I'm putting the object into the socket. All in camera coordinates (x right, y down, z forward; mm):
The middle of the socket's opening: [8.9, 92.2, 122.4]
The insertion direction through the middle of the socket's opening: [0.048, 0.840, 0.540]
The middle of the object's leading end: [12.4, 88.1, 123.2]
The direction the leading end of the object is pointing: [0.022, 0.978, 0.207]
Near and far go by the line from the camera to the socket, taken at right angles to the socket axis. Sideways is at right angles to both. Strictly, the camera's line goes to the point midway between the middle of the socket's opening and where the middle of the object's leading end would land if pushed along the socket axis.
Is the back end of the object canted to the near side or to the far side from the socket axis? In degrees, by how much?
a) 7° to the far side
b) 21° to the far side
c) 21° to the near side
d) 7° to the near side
b
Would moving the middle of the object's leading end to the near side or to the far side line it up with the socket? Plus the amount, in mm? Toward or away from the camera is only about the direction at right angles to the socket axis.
Near side, 3 mm
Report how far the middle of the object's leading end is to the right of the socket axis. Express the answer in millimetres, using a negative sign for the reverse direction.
4
